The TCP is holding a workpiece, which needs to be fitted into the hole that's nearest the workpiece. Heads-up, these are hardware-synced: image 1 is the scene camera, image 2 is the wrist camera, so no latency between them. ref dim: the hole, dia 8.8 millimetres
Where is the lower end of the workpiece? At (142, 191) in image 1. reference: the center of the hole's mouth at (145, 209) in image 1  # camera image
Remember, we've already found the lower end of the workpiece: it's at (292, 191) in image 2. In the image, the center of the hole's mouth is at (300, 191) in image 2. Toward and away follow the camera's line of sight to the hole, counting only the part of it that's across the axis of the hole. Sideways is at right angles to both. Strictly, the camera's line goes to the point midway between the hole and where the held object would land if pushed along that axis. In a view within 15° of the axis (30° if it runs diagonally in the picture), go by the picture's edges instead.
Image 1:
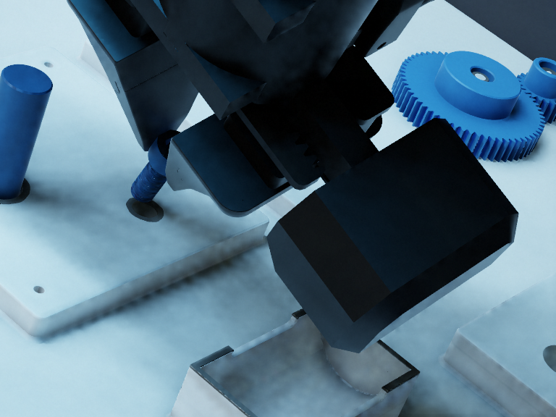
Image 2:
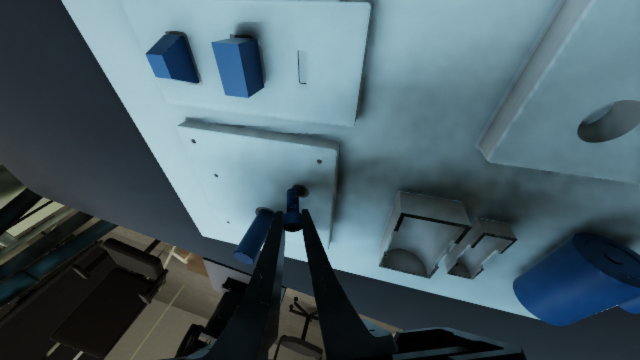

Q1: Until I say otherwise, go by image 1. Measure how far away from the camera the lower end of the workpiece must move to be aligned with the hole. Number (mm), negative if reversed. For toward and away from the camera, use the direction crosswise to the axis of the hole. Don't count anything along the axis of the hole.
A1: -4.1
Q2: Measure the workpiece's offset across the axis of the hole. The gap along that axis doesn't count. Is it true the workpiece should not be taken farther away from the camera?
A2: Yes
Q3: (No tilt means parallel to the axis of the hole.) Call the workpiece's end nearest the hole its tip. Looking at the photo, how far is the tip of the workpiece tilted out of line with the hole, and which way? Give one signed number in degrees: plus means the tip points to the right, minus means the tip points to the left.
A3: -11°
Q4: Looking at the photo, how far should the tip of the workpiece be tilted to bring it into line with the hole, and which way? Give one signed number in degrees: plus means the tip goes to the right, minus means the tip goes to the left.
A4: 11°
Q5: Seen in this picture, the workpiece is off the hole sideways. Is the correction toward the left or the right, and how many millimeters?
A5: Toward the right, 2.8 mm
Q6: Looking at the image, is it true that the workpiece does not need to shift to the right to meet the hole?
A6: No
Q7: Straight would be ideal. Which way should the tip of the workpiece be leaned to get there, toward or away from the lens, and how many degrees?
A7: Toward the lens, 19°
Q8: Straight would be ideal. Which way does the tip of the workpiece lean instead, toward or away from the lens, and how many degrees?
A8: Away from the lens, 19°
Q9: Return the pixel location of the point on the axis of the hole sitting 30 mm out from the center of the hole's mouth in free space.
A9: (172, 135)
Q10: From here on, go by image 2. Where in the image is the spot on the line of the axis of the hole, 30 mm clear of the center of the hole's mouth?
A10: (285, 223)
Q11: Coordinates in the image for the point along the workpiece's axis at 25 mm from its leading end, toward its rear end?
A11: (293, 223)
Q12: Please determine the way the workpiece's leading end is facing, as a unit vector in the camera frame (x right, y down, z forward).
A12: [-0.09, -0.77, 0.63]
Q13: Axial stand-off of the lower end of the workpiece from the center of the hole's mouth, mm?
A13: 3.3 mm
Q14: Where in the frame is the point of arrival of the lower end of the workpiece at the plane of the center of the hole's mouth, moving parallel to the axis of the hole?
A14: (294, 188)
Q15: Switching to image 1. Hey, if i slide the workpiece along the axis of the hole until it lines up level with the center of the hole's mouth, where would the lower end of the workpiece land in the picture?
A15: (139, 199)
